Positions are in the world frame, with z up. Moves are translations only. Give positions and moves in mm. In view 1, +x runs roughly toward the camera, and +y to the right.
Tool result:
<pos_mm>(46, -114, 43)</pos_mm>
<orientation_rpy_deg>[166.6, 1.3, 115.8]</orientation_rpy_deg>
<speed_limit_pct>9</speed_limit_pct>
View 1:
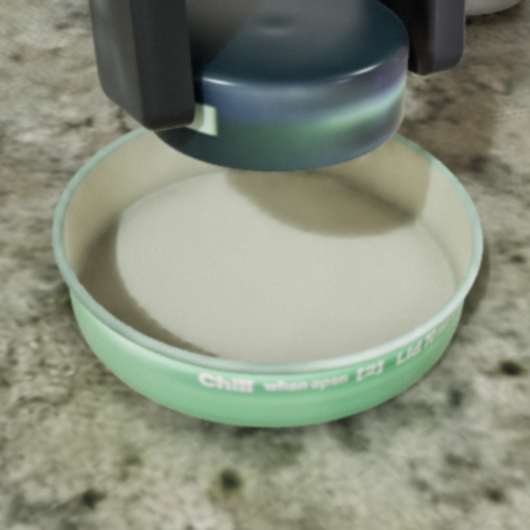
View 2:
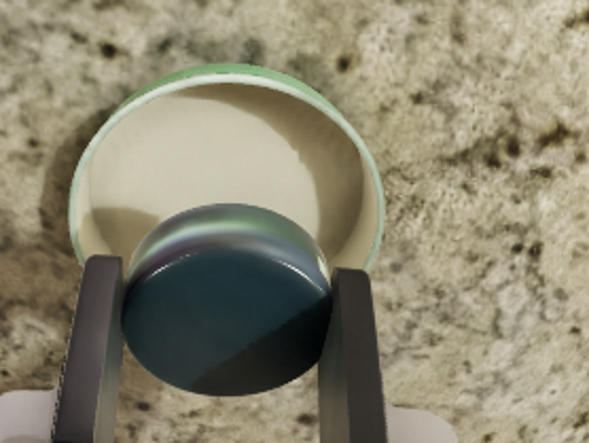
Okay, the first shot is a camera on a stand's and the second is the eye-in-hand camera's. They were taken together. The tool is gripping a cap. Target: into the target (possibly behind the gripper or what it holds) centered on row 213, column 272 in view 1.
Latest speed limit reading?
9%
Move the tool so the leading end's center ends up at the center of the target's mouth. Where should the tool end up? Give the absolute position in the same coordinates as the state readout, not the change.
(46, -114, 22)
